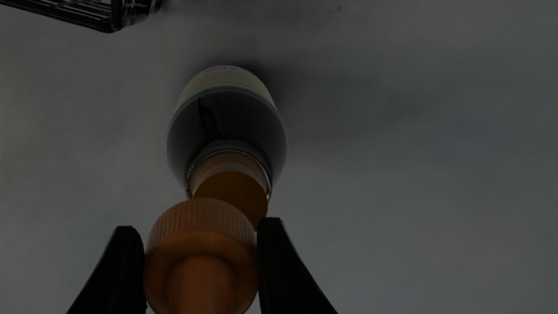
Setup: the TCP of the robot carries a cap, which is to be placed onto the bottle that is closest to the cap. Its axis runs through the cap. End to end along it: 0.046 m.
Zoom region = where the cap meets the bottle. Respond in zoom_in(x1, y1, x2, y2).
zoom_in(80, 64, 330, 314)
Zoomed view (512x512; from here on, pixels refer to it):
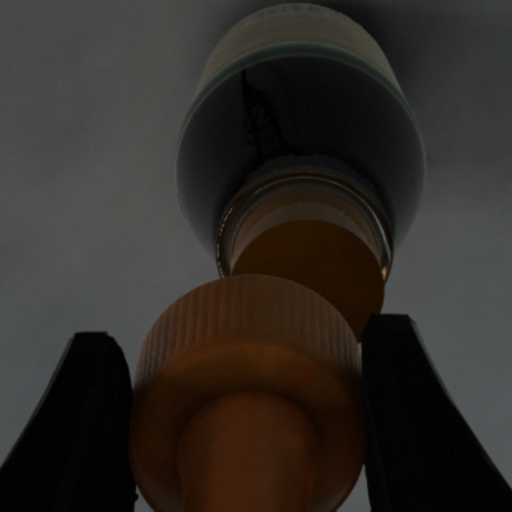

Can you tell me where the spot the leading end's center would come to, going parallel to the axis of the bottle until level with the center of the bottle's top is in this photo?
[255, 308]

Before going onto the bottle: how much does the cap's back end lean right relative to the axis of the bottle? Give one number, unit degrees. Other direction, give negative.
1

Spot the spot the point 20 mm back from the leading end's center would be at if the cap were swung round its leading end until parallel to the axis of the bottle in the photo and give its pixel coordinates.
[245, 450]

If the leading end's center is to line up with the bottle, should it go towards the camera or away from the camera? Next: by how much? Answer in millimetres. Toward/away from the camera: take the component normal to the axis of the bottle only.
3 mm towards

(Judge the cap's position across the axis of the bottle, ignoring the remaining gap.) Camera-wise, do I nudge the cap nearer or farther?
nearer

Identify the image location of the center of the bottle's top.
[307, 293]

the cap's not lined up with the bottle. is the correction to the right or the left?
to the right

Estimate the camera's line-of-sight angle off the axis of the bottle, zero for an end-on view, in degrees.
23

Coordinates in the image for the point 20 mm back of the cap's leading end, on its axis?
[248, 451]

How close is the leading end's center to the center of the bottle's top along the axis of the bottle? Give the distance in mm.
24 mm

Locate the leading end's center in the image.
[251, 375]
